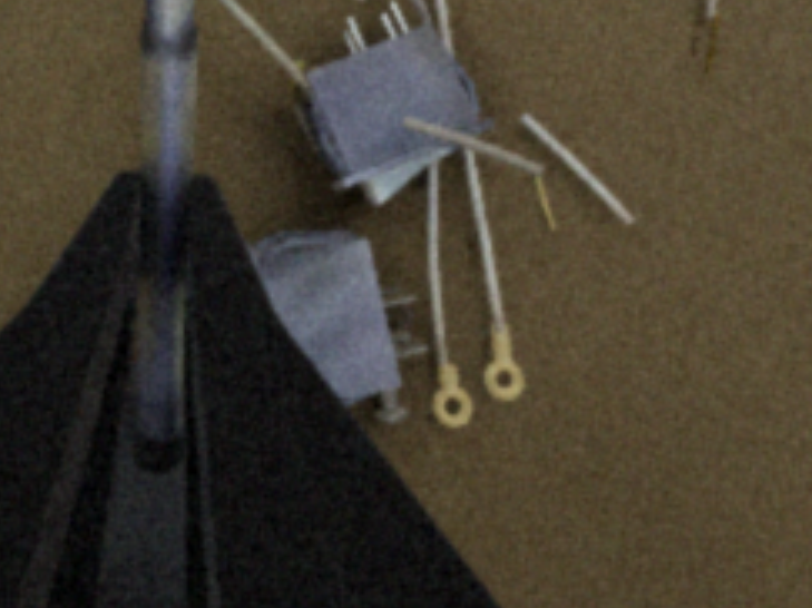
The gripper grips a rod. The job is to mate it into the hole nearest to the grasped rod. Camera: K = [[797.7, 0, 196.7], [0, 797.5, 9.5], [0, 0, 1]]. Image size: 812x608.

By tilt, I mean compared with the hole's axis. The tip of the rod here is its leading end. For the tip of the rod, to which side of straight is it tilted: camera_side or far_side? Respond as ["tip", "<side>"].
["tip", "far_side"]
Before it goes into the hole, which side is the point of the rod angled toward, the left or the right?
It's angled toward the left.
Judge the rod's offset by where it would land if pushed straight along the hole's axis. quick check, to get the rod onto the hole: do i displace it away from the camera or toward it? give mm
toward the camera, 3 mm
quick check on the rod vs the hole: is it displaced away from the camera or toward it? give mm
away from the camera, 3 mm
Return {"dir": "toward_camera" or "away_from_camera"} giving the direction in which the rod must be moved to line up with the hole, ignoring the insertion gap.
{"dir": "toward_camera"}
